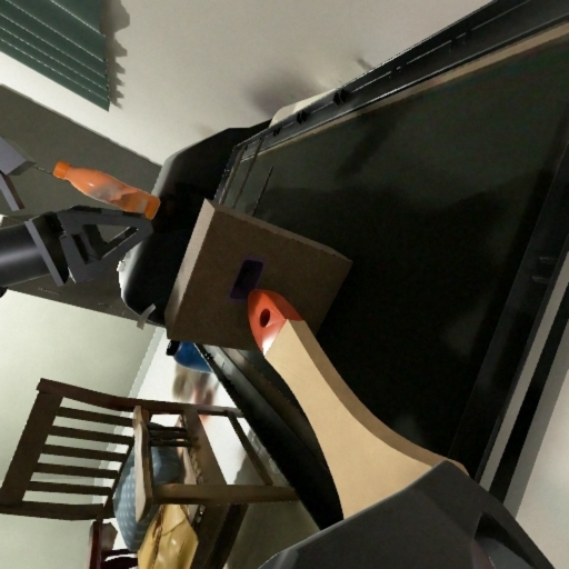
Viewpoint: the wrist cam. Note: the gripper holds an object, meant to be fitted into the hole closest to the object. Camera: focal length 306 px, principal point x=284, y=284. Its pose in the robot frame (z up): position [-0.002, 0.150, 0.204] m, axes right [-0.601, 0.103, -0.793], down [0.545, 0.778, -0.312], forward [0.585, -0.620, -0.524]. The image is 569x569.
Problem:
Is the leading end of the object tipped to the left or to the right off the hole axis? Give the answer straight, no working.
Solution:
left
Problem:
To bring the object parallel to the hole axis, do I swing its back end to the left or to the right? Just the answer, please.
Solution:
left
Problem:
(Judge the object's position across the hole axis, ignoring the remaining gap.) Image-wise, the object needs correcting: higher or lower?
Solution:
Higher
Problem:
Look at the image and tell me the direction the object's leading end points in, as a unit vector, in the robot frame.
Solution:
[0.38, -0.91, 0.12]
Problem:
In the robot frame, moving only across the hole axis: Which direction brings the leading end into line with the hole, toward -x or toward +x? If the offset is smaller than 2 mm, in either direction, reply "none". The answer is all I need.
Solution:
none
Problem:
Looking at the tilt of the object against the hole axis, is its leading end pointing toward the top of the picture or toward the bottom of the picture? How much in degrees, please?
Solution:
up, 9 degrees
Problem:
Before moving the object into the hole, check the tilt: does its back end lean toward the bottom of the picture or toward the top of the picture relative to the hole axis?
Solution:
down
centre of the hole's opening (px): x=246, y=280
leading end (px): x=255, y=293
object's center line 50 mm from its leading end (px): x=300, y=364
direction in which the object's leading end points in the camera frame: [-0.42, -0.54, 0.73]
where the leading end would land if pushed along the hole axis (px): x=249, y=284
